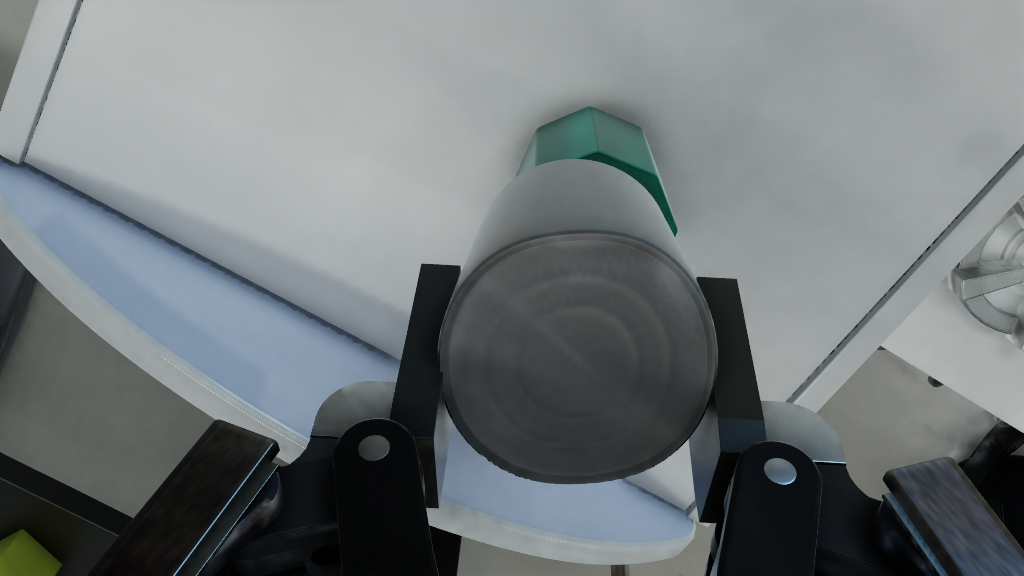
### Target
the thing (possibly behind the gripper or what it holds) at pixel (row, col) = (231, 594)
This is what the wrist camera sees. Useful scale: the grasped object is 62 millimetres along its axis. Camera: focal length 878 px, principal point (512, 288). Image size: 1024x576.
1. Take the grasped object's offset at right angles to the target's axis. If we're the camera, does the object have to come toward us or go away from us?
away from us

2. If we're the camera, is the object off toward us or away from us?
toward us

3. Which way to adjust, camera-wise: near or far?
Far.

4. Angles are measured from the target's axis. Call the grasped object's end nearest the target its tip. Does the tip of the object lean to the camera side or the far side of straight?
It leans to the far side, by 9°.

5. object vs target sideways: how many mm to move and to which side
5 mm, right

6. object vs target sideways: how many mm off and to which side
5 mm, left
